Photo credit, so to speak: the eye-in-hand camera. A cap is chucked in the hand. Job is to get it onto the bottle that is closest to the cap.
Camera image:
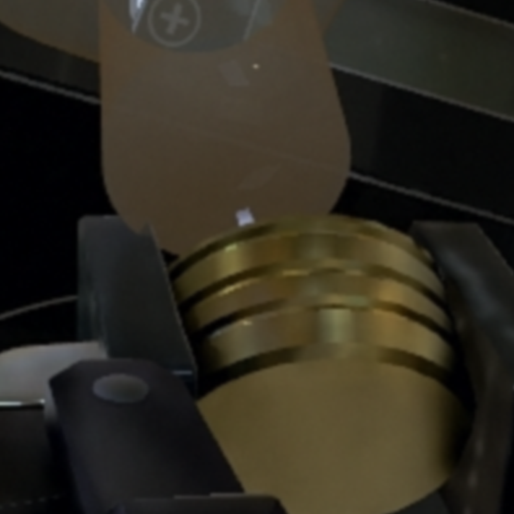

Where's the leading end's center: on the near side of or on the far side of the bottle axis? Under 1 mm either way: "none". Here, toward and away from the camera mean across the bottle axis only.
Far side
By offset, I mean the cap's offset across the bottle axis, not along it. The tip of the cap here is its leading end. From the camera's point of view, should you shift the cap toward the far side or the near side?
The near side
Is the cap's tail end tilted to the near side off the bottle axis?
No
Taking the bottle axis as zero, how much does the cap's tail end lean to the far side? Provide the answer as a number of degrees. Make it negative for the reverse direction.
11.9
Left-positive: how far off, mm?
-4 mm
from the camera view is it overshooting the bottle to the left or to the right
to the right
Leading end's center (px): (292, 313)
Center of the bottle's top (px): (225, 163)
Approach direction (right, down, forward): [0.04, -0.55, 0.83]
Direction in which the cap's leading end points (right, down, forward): [0.00, -0.71, 0.70]
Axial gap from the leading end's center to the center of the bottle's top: 5 mm
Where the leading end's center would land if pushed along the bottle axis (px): (286, 281)
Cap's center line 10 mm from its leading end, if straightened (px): (304, 379)
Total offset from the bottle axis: 17 mm
